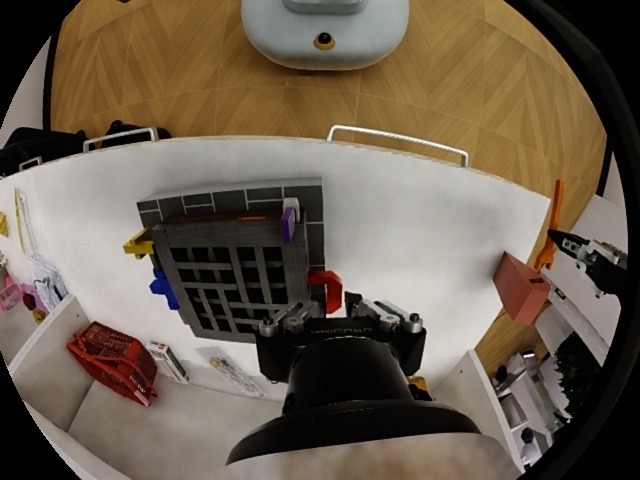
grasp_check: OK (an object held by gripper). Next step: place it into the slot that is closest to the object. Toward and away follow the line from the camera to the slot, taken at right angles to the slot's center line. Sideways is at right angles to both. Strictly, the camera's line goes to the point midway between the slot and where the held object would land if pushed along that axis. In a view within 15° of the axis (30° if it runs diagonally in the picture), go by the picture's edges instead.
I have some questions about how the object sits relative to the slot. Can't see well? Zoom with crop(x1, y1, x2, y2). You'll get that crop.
crop(480, 190, 600, 310)
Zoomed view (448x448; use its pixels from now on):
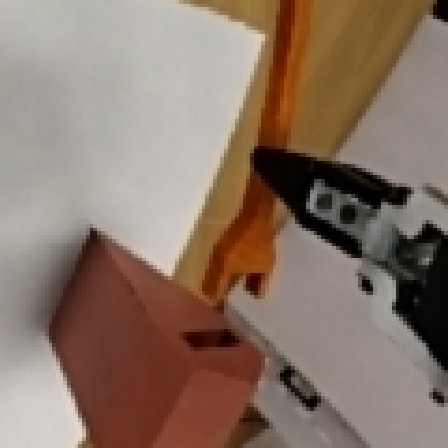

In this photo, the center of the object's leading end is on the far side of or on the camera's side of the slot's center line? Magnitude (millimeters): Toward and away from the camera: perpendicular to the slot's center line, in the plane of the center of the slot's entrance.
Can't tell exactly from this view: probably between 7.0 mm to the camera's side and 9.0 mm to the far side. I'd look again from closer, or from another side.

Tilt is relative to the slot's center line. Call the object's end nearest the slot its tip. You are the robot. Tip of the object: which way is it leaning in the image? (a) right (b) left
a

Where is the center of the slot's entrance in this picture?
(211, 338)

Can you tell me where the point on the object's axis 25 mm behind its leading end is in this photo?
(252, 226)

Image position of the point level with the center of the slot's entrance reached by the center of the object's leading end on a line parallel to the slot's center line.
(211, 339)

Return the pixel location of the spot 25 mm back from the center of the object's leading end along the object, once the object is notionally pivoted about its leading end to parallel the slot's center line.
(261, 231)

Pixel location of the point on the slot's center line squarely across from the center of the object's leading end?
(232, 295)
